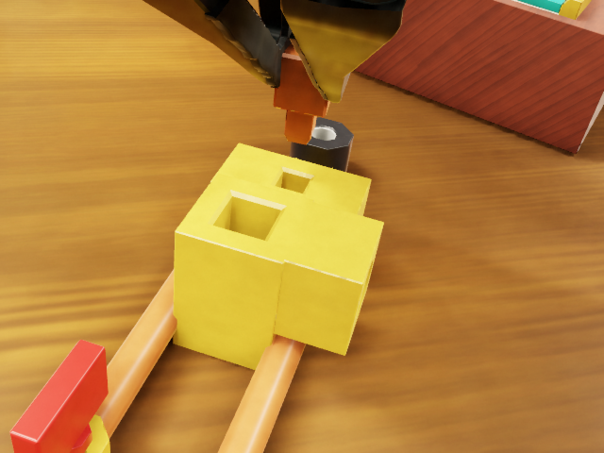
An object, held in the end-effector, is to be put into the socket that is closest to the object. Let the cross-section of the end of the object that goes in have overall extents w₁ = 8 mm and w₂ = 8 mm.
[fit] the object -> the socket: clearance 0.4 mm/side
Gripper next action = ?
Tilt the object's upper end 3° farther from the camera, pivoting on its bottom. Roll it 5° clockwise, as seen from its upper end. Move the object 6 mm closer to the camera. Then slide it straight in.

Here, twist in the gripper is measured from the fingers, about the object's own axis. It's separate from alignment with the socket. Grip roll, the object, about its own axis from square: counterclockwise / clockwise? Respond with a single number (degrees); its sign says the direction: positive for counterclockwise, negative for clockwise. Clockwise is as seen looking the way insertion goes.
7

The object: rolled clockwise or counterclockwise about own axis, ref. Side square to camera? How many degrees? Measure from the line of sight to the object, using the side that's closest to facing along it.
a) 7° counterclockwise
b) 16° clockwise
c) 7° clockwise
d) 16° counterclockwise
c
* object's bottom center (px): (298, 138)
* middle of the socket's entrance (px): (293, 180)
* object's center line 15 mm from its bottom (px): (304, 94)
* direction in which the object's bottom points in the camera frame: [-0.11, 0.74, 0.66]
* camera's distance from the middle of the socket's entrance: 21.2 cm
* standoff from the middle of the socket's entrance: 11 mm
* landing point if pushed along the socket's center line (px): (294, 169)
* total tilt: 3°
